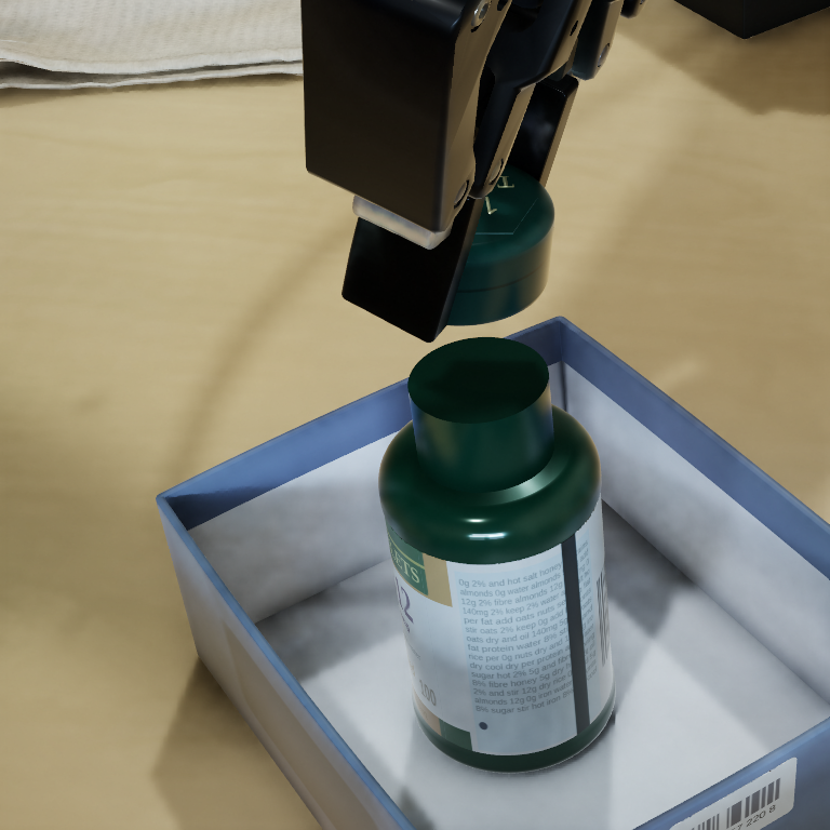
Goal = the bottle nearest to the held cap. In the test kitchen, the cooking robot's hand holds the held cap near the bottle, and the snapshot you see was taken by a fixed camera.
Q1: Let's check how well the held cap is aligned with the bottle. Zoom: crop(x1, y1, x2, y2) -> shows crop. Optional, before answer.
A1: crop(280, 160, 600, 480)
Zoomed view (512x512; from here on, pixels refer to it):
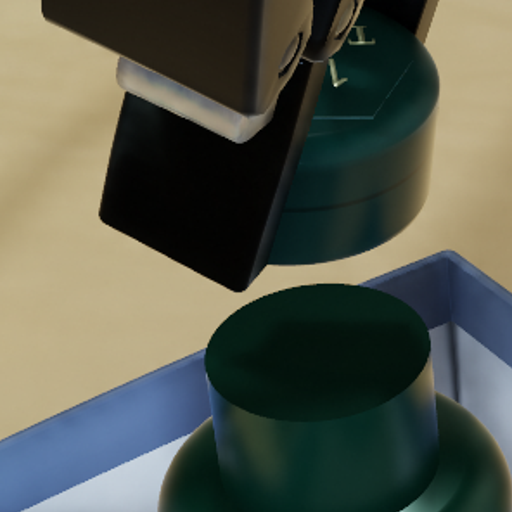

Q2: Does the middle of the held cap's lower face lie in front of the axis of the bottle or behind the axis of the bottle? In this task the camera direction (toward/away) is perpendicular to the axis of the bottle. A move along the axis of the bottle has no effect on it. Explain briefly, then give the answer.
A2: Leading end at (280, 179), bottle at (317, 350)
Gap along the axis ≈ 26.2 mm
Pushed straight on, it lands at (299, 337)
Its miss has a component of 14.9 px away from the viewer
Scale that way ≈ 4.39 px/mm
Offset = 14.9 / 4.39 = 3.4 mm
=> Behind

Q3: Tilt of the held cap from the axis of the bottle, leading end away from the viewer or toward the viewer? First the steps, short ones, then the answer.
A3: If it were straight, the held cap would be seen about 56° from end-on
It's seen about 55° from end-on
Its rear end leans 56 - 55 = 1° toward the viewer, so its leading end points away from the viewer
=> Away

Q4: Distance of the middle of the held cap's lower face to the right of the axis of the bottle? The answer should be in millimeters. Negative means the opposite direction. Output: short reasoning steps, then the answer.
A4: Leading end at (280, 179), bottle at (317, 350)
Gap along the axis ≈ 26.2 mm
Pushed straight on, it lands at (299, 337)
Its miss has a component of 16.3 px to the left
Scale that way ≈ 7.31 px/mm
Offset = 16.3 / 7.31 = 2.2 mm
=> -2.2

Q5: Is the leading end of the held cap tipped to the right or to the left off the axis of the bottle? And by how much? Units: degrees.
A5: Left, 8 degrees

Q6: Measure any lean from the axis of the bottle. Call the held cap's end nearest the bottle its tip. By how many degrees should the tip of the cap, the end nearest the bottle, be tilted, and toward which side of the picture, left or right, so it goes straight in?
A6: 8° to the right
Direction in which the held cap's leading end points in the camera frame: [-0.02, 0.77, 0.64]
